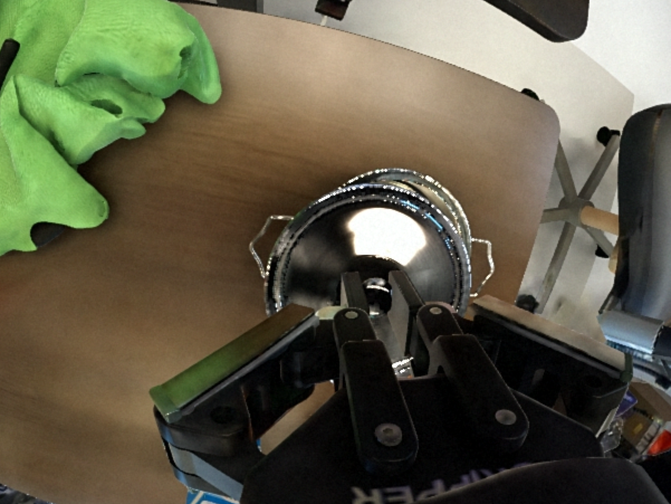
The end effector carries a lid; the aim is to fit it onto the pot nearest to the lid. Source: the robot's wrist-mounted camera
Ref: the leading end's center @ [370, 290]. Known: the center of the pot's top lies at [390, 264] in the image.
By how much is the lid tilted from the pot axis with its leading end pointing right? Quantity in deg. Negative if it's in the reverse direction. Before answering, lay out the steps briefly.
Leading end at [370, 290]
10 mm back along its center line: [374, 297]
If it were straight, that would be at [376, 299]
The difference has a component of 2.8 px left
At about 2.18 px/mm, that's 2.8 / 2.18 = 1.3 mm
Its tail end leans asin(1.3 / 10) = 7° that way, so its leading end points right
=> 7
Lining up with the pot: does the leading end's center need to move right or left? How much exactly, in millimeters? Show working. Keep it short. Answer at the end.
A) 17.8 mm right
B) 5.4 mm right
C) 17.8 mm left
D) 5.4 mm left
Leading end at [370, 290], pot at [390, 264]
Gap along the axis ≈ 24.6 mm
Pushed straight on, it lands at [357, 272]
Its miss has a component of 32.4 px left
Scale that way ≈ 1.82 px/mm
Offset = 32.4 / 1.82 = 17.8 mm
=> A
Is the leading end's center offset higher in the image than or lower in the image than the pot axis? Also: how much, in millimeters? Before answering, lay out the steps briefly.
Leading end at [370, 290], pot at [390, 264]
Gap along the axis ≈ 24.6 mm
Pushed straight on, it lands at [357, 272]
Its miss has a component of 7.3 px toward the bottom of the picture
Scale that way ≈ 1.81 px/mm
Offset = 7.3 / 1.81 = 4.0 mm
=> Lower, 4.0 mm
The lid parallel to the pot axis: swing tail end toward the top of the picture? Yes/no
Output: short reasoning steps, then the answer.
Leading end at [370, 290]
10 mm back along its center line: [374, 297]
If it were straight, that would be at [376, 299]
The difference has a component of 2.6 px toward the top of the picture
At about 2.1 px/mm, that's 2.6 / 2.1 = 1.2 mm
Its tail end leans asin(1.2 / 10) = 7° that way, so its leading end points toward the bottom of the picture
=> No
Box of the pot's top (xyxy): [296, 168, 472, 346]
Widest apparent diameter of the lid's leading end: 183 px
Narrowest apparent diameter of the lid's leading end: 172 px
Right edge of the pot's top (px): [471, 260]
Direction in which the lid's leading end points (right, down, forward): [0.05, -0.13, 0.99]
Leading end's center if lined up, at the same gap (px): [407, 280]
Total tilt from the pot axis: 10 deg
